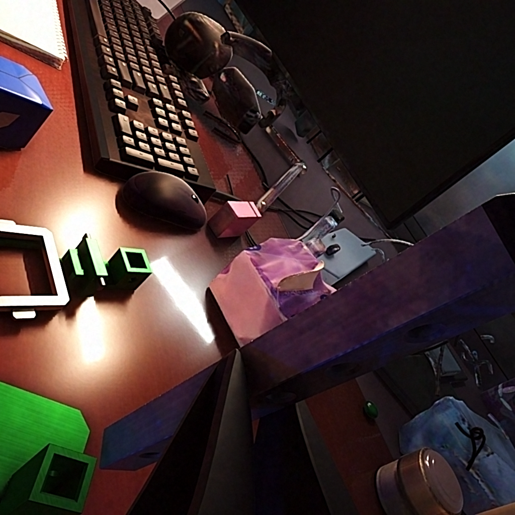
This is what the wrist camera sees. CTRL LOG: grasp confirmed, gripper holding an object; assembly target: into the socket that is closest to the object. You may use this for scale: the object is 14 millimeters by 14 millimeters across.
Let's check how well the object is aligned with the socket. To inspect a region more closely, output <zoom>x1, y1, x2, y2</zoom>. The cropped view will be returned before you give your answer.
<zoom>0, 305, 210, 515</zoom>
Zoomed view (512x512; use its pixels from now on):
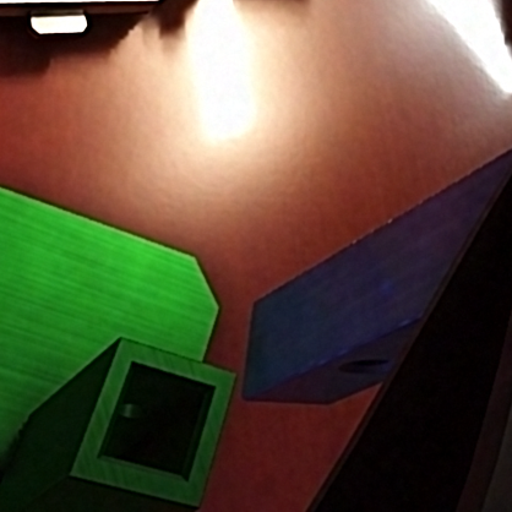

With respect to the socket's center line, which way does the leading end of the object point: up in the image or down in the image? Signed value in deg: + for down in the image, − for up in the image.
-7

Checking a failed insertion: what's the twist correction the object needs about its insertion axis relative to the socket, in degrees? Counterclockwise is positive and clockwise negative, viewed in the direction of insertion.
-12°

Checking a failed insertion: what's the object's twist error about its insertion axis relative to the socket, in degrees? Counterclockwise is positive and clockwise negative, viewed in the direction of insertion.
12°

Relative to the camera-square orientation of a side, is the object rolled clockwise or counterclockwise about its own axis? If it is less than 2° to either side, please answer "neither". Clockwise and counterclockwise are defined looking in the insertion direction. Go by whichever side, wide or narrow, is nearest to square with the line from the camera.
Clockwise

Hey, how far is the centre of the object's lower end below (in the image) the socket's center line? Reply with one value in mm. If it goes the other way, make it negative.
5.5
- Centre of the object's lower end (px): (283, 357)
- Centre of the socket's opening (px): (159, 420)
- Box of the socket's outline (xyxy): [100, 365, 212, 478]
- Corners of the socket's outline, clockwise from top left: (133, 365), (212, 389), (185, 478), (100, 456)
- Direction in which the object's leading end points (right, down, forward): [-0.65, 0.50, 0.57]
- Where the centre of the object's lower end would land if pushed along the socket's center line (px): (146, 452)
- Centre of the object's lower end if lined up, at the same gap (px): (294, 323)
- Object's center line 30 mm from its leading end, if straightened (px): (389, 282)
